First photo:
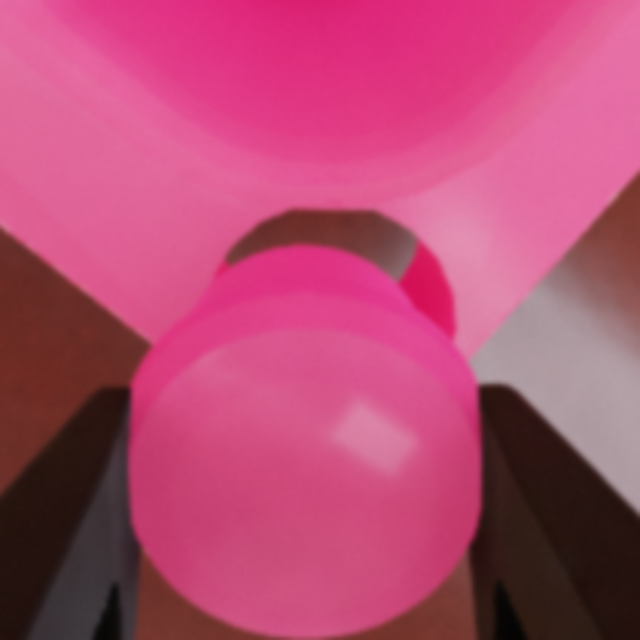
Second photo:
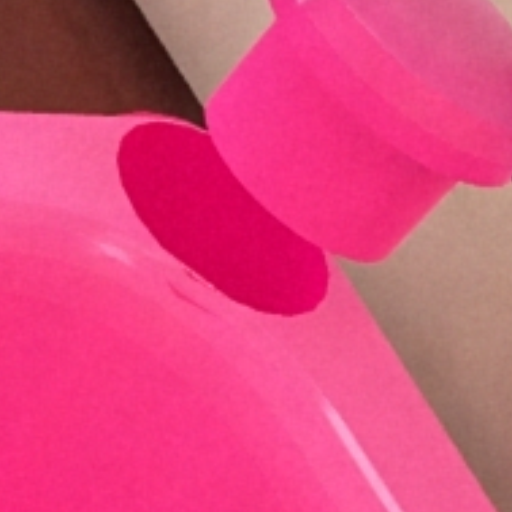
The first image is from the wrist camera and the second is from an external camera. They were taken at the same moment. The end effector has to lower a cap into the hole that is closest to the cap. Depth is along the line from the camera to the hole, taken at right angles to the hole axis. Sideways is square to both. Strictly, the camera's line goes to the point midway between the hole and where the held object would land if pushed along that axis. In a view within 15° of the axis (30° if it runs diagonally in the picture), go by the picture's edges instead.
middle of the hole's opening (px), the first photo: (330, 321)
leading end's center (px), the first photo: (303, 358)
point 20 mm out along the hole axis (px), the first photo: (341, 412)
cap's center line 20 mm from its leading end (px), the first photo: (305, 488)
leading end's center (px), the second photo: (300, 175)
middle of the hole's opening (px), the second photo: (222, 219)
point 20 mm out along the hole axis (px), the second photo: (347, 76)
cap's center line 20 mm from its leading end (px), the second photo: (435, 23)
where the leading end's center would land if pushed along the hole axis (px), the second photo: (246, 236)
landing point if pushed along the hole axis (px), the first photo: (301, 322)
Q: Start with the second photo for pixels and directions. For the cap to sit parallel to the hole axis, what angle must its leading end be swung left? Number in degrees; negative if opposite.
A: 0
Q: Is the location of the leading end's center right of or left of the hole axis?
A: right
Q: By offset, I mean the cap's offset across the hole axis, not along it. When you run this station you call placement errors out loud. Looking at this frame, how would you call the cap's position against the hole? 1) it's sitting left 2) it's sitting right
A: 2
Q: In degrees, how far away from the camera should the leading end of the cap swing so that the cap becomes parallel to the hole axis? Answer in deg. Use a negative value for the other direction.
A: 6
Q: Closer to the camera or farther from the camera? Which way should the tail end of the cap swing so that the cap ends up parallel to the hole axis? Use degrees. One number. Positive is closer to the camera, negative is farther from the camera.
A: 6
